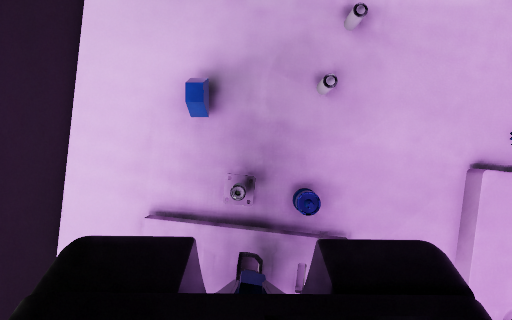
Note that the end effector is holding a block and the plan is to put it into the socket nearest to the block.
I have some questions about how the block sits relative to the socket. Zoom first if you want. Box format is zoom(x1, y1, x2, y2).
zoom(210, 220, 310, 320)
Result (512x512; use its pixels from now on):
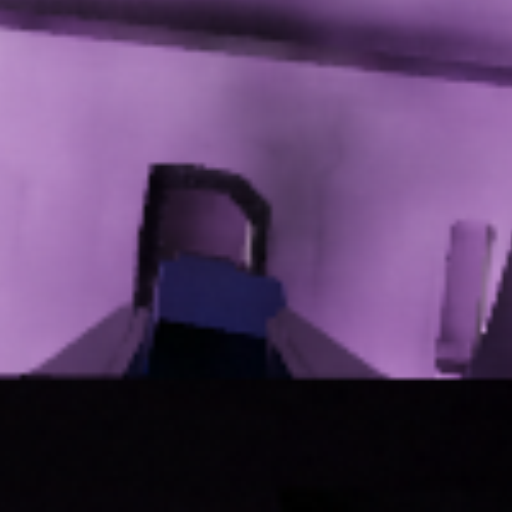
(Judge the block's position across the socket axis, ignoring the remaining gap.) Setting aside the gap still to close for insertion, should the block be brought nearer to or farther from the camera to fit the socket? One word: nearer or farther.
nearer
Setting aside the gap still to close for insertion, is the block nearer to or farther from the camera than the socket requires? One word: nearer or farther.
farther
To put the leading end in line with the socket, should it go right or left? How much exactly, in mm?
0.1 mm left
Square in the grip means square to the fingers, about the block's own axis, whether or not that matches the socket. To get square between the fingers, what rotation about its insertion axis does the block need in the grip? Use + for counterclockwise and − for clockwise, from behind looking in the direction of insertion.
9°
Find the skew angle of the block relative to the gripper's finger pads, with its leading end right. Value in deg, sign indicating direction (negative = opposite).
0
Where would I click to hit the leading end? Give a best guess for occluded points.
[202, 336]
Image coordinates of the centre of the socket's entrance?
[203, 273]
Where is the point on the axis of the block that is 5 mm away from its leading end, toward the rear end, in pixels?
[202, 355]
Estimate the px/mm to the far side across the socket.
9.1
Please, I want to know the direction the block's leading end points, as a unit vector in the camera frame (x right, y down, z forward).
[-0.02, 0.02, 1.00]
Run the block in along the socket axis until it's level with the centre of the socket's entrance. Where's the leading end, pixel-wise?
[203, 291]
